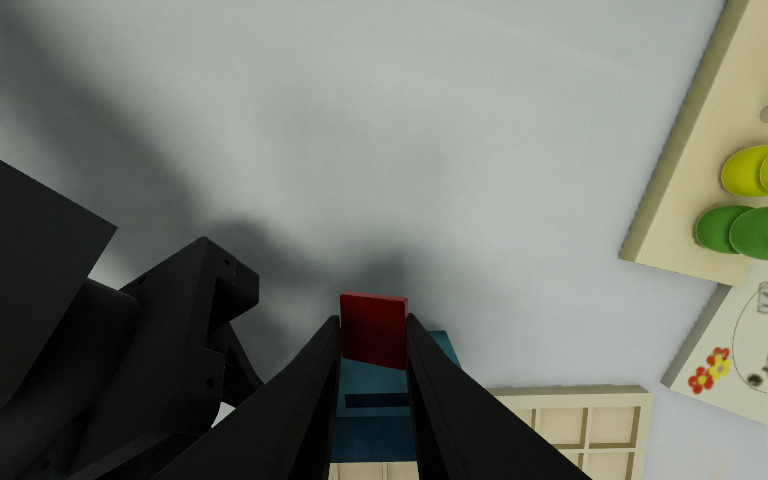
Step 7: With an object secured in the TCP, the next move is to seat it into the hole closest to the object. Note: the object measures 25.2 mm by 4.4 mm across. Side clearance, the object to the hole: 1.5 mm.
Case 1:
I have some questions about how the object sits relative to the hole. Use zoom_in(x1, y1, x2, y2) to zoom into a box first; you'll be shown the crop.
zoom_in(290, 270, 470, 450)
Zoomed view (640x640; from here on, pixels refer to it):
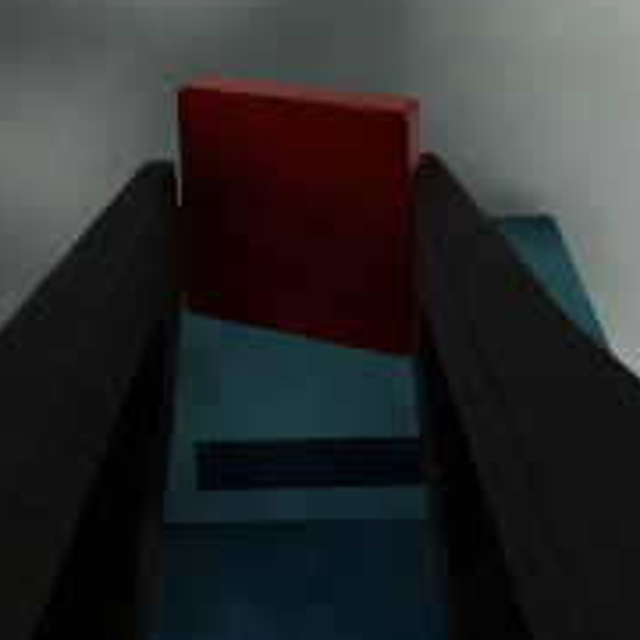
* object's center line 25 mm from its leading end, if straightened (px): [291, 97]

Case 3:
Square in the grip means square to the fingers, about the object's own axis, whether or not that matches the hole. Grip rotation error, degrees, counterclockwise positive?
-23°

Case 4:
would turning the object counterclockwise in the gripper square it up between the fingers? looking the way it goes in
yes
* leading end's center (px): [300, 326]

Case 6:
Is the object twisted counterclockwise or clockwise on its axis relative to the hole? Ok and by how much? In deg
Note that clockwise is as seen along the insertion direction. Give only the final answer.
clockwise, 21 degrees

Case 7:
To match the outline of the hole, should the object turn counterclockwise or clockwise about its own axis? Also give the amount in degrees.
counterclockwise, 21 degrees
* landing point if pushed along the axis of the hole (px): [305, 465]
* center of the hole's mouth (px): [320, 462]

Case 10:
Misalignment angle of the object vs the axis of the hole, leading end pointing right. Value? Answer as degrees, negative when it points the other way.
-1
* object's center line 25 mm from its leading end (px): [294, 94]
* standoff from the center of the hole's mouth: 16 mm
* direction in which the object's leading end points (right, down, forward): [0.02, 0.99, 0.13]
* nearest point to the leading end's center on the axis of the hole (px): [315, 324]
